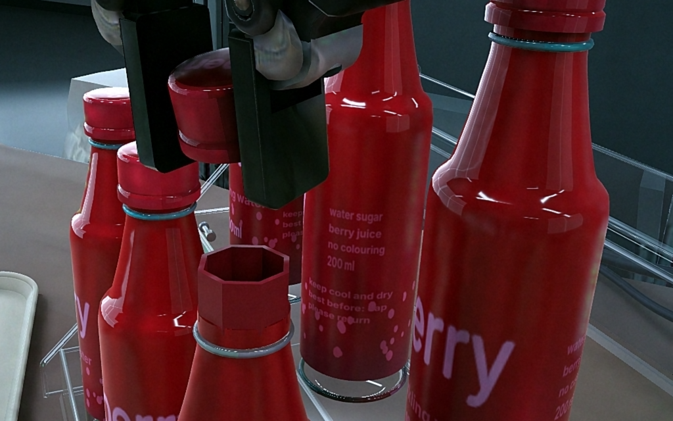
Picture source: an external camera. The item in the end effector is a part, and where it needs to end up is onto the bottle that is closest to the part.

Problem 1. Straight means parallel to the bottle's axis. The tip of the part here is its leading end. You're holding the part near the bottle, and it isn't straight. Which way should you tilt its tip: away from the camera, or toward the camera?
toward
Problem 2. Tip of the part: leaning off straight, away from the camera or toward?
Away
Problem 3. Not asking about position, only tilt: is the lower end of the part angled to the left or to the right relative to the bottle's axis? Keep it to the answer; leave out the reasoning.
right
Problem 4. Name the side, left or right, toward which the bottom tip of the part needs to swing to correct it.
left
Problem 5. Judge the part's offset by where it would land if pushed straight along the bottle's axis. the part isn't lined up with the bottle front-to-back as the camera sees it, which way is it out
back, away from the camera
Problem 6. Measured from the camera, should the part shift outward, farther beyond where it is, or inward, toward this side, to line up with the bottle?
Inward
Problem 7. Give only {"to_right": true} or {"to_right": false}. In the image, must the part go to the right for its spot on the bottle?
{"to_right": true}
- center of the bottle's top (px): [244, 263]
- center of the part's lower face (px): [241, 133]
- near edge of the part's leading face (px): [243, 162]
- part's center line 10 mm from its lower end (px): [233, 95]
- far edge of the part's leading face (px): [240, 109]
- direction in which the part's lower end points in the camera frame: [0.12, 0.84, 0.53]
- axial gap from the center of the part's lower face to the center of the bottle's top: 33 mm
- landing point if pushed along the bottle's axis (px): [241, 260]
